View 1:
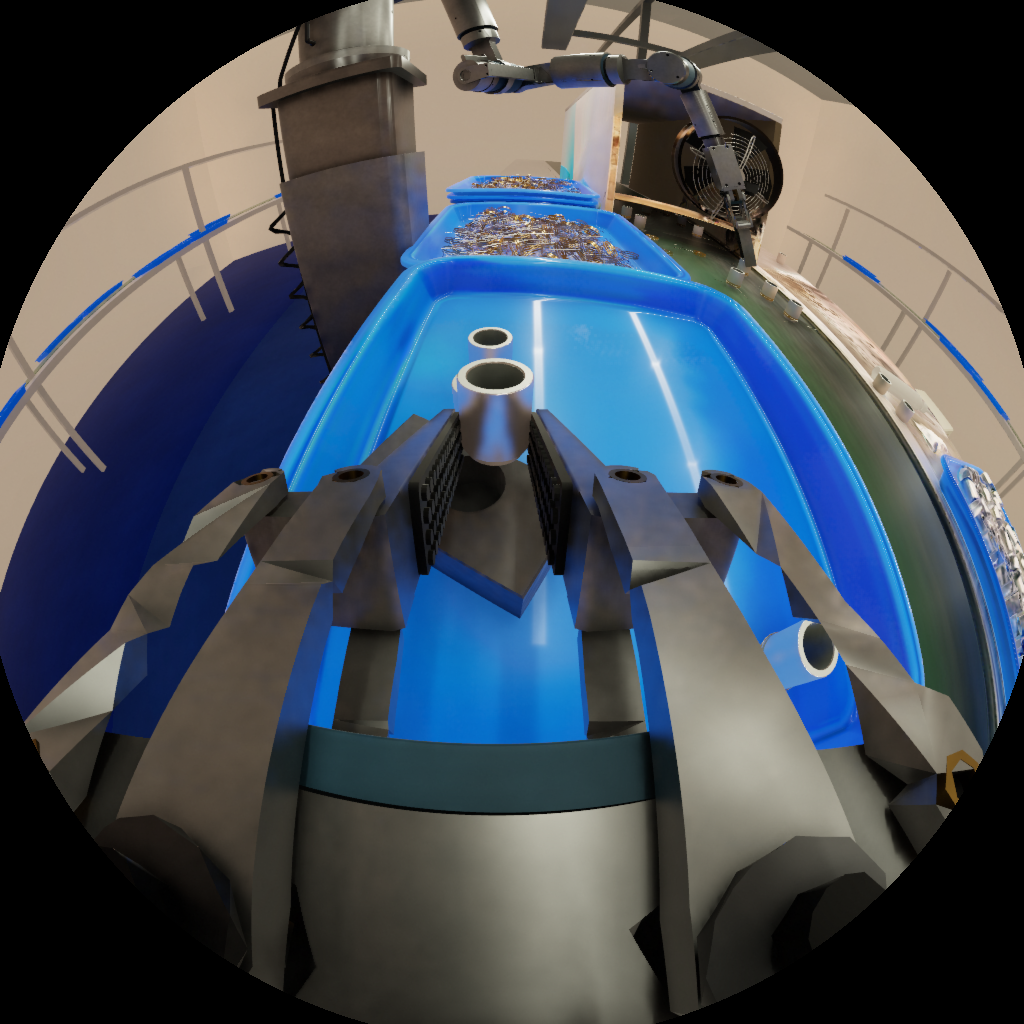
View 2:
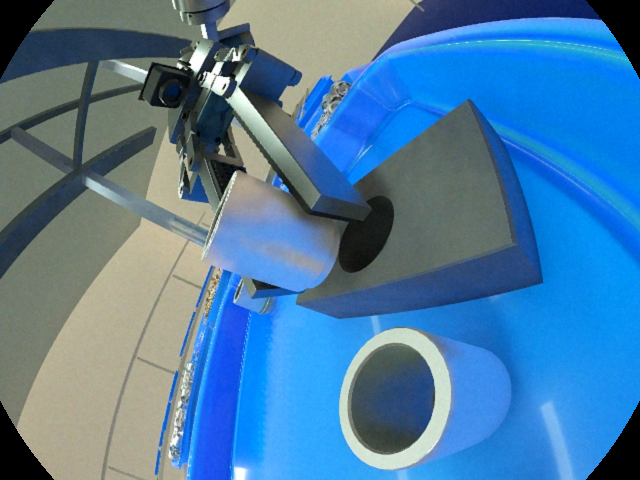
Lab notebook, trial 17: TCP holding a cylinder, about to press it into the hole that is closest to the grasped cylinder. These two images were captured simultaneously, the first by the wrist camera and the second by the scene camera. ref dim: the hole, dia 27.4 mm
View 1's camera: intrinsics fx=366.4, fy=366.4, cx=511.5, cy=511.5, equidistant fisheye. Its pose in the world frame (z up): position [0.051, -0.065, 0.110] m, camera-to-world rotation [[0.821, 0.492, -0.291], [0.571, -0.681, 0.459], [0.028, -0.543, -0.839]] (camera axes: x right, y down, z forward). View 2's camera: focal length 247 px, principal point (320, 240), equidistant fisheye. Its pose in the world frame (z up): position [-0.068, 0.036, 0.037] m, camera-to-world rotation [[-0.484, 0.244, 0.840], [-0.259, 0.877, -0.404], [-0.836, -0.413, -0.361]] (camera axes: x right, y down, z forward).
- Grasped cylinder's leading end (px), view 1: (495, 447)
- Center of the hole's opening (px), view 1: (470, 482)
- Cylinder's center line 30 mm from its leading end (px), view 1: (495, 377)
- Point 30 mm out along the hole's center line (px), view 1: (464, 425)
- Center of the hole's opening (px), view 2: (363, 232)
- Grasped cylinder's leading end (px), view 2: (318, 253)
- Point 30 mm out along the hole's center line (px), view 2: (280, 187)
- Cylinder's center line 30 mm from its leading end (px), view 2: (220, 216)
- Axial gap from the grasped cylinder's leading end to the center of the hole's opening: 12 mm
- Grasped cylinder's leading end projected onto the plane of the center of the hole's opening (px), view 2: (349, 268)
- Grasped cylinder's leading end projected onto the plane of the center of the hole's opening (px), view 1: (495, 467)
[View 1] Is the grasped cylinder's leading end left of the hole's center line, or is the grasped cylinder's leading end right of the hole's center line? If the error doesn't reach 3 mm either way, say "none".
Right
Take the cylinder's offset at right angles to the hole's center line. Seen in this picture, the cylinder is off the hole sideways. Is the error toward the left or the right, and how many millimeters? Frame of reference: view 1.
Toward the right, 10 mm
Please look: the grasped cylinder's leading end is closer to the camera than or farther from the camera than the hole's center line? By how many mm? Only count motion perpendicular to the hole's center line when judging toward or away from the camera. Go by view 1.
Farther, 7 mm
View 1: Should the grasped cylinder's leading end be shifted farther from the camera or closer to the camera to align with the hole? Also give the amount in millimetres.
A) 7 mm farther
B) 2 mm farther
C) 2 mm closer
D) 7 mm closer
D
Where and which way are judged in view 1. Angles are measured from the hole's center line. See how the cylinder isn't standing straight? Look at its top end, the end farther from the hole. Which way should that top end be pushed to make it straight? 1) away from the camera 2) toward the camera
2
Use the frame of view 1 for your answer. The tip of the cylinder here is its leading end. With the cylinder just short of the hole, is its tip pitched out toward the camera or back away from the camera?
Out toward the camera
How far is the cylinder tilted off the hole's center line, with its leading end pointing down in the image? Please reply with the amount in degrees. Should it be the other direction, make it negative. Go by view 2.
-3.3
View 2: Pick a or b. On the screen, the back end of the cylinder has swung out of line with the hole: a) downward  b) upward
a
